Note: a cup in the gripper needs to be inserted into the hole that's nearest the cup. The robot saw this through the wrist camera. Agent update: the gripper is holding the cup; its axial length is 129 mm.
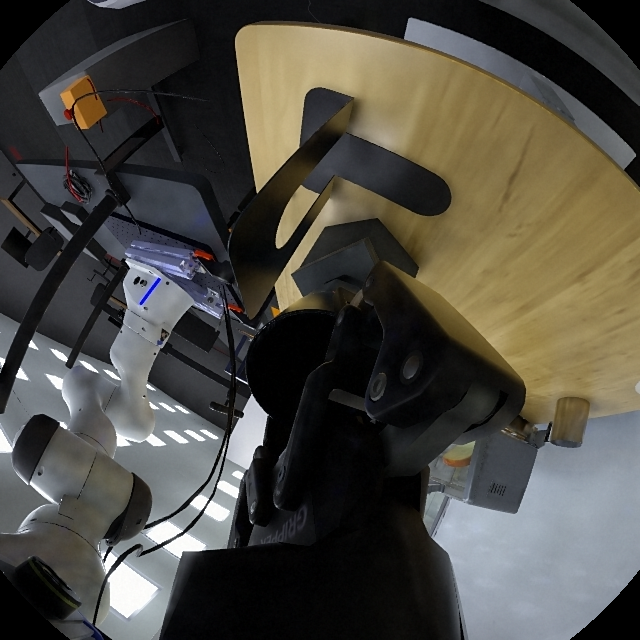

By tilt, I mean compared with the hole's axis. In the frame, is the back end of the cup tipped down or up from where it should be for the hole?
up
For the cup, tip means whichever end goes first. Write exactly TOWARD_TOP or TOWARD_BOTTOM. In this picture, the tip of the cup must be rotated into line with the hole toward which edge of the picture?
TOWARD_TOP
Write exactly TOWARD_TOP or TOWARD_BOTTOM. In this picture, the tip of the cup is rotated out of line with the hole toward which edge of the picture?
TOWARD_BOTTOM
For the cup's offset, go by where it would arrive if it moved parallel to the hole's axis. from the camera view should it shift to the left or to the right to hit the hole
to the right
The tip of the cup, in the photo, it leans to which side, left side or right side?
left
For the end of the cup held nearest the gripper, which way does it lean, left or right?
right
